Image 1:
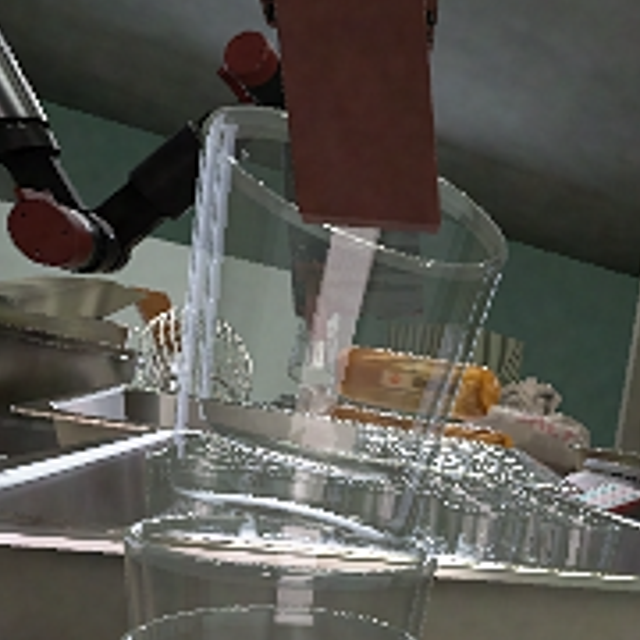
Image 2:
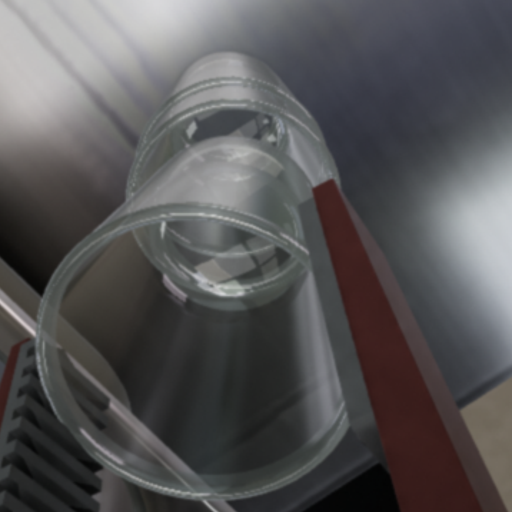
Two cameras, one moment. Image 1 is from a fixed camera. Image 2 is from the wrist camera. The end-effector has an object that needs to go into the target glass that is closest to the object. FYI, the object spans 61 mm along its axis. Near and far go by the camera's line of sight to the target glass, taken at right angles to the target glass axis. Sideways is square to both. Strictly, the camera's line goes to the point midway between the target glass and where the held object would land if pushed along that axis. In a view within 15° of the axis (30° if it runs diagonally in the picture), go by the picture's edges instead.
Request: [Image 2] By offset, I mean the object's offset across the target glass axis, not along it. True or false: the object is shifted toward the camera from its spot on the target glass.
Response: False

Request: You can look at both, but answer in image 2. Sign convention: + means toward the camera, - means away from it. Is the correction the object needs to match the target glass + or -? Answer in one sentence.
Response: The correction is +.

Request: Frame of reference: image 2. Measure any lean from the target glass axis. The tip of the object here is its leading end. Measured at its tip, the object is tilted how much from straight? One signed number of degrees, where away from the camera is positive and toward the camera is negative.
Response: +3°

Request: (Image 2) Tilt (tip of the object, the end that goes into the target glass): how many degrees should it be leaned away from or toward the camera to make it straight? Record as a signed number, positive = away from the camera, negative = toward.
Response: -3°

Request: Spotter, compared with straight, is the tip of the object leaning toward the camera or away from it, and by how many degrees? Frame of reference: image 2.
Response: Away from the camera, 3°

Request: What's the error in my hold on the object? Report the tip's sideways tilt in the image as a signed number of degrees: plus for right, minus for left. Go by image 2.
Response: 7°
